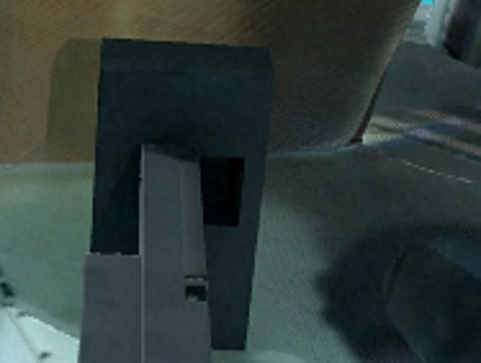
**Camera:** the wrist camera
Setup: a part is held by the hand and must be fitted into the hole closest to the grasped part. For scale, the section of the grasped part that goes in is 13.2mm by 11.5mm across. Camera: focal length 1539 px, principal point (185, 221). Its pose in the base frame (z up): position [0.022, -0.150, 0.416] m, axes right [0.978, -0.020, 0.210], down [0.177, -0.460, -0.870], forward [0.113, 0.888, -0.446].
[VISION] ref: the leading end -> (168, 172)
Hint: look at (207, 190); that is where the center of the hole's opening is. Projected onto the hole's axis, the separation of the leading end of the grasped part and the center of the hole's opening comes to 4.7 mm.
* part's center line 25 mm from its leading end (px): (170, 235)
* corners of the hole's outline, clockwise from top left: (176, 153), (245, 158), (238, 226), (171, 222)
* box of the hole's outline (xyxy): [171, 153, 245, 226]
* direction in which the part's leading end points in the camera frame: [-0.02, -0.52, 0.86]
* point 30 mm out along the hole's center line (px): (213, 259)
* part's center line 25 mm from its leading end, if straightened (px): (169, 228)
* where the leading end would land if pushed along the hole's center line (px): (168, 162)
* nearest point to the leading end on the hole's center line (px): (208, 200)

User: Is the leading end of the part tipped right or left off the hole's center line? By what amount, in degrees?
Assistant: 0.1 deg left

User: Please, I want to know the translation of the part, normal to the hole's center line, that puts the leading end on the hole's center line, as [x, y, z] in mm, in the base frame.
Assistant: [9.6, 0.0, -4.7]

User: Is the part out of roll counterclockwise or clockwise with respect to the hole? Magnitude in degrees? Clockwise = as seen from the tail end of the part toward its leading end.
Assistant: 1.1 deg counterclockwise

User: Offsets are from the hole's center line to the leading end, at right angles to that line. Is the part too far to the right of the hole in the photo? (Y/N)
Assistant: N

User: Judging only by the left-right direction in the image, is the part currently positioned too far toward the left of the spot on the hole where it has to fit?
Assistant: Yes

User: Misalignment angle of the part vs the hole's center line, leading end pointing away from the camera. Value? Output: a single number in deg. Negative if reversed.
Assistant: -3.7

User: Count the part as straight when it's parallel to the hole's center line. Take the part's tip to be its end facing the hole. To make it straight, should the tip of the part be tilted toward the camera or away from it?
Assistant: The tip should be tilted 3.7° away from the camera.

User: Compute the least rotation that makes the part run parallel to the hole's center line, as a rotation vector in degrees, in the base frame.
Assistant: [-4, 0, -1]

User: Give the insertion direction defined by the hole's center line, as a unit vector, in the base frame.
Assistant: [0.00, 1.00, 0.00]

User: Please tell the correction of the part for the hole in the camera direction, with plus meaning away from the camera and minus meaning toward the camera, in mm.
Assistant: +7.0 mm

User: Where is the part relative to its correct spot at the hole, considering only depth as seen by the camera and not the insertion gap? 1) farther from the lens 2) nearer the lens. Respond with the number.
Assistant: 2

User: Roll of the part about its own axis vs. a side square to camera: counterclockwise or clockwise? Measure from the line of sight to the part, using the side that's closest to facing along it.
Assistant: clockwise
